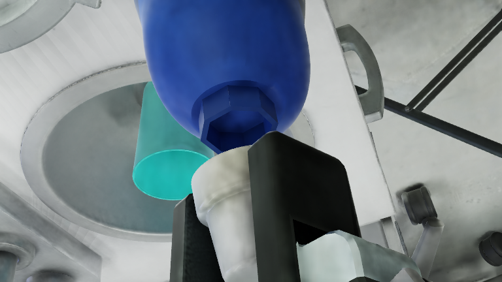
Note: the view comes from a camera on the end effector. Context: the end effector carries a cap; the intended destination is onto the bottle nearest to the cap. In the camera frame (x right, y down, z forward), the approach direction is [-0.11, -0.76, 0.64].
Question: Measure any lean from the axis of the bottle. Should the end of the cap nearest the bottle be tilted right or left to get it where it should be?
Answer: right
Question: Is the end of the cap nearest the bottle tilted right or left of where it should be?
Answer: left
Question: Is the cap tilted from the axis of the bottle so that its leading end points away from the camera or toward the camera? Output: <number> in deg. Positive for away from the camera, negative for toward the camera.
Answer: -10
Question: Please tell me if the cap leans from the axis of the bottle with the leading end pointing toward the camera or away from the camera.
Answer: toward
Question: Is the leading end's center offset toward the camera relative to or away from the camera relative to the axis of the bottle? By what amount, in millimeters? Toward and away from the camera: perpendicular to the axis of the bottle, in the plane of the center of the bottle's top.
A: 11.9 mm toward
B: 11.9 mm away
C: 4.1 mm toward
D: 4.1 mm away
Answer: C
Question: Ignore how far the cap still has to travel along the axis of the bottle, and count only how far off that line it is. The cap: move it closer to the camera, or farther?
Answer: Farther
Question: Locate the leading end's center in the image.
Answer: (245, 172)
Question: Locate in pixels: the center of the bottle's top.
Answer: (239, 132)
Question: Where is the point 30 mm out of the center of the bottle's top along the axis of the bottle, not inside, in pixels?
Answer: (253, 238)
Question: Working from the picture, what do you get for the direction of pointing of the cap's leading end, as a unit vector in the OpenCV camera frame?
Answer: [-0.22, -0.84, 0.50]
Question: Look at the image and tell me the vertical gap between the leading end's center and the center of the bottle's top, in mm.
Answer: 15.4 mm
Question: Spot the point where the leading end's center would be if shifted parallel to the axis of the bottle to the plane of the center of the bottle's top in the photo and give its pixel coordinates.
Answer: (238, 121)
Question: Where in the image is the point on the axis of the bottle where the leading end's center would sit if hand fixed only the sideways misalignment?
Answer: (245, 183)
